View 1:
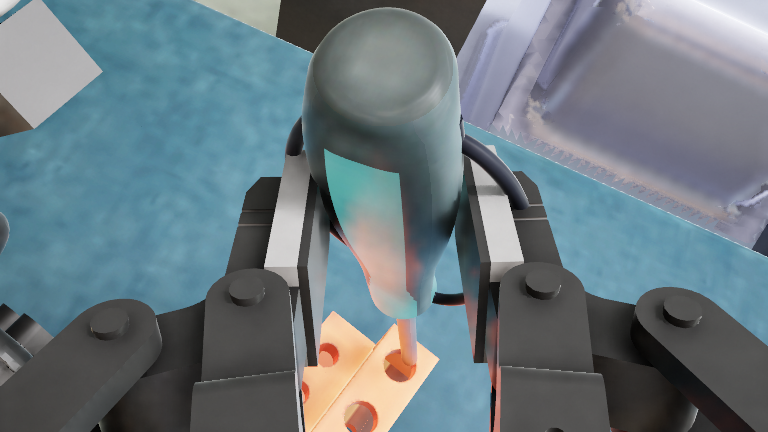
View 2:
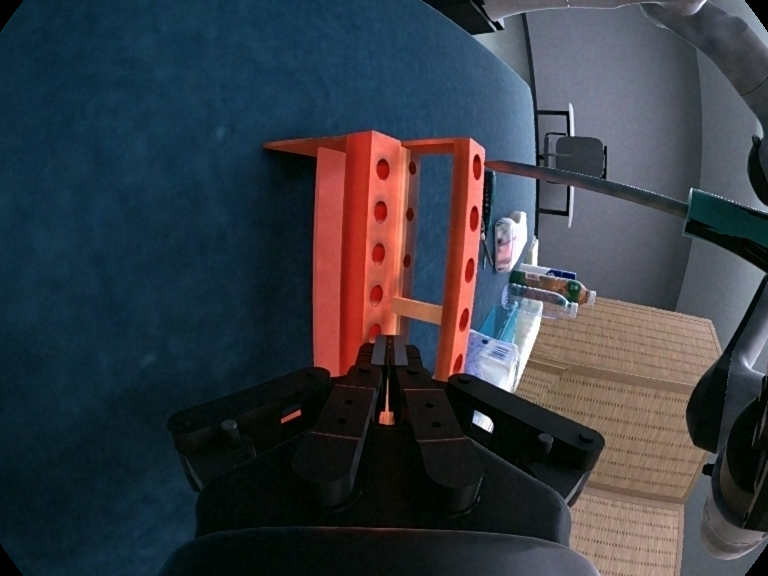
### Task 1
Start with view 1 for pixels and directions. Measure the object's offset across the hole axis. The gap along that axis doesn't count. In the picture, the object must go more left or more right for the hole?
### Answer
More left

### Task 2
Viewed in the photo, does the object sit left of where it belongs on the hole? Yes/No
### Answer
No

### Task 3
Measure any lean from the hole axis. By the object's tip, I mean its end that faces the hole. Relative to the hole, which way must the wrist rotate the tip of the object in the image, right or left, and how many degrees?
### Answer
Left, 15 degrees

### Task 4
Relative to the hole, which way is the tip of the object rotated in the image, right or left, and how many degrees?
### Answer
Right, 15 degrees

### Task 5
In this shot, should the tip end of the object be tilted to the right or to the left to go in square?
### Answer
It should be tilted to the left.
